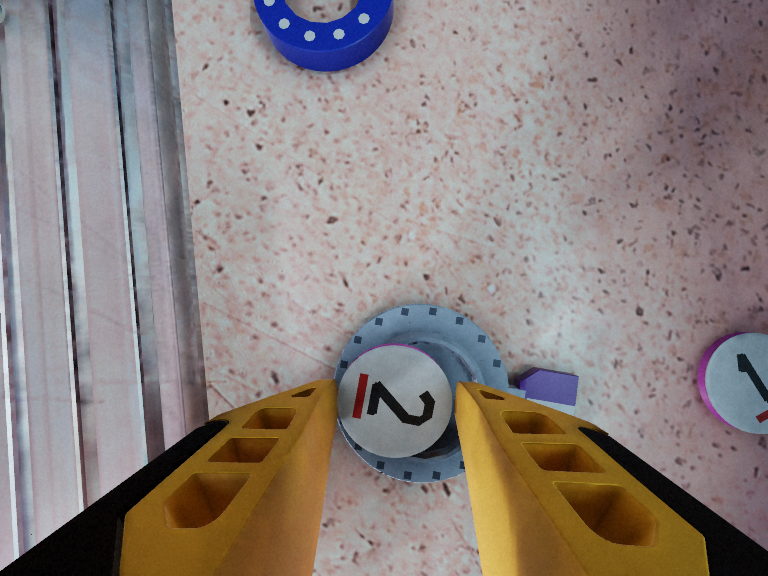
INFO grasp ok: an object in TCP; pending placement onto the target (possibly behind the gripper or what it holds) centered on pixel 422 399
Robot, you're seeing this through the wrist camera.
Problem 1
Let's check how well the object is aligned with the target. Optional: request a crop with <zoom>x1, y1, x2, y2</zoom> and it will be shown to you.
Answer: <zoom>250, 200, 540, 490</zoom>
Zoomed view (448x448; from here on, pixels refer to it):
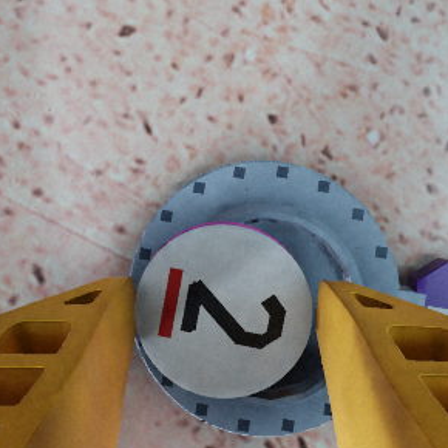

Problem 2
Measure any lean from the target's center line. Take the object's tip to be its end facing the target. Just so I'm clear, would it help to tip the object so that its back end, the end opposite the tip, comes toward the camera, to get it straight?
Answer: Yes

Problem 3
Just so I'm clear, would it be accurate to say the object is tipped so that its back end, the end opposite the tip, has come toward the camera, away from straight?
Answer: No

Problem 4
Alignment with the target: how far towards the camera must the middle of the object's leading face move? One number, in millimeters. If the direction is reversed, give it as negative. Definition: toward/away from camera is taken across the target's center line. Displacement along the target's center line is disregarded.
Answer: -4.2
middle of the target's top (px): (266, 307)
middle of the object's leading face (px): (222, 305)
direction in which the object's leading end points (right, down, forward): [0.03, -0.05, 1.00]
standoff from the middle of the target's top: 5.1 mm
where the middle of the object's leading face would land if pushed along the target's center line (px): (222, 298)
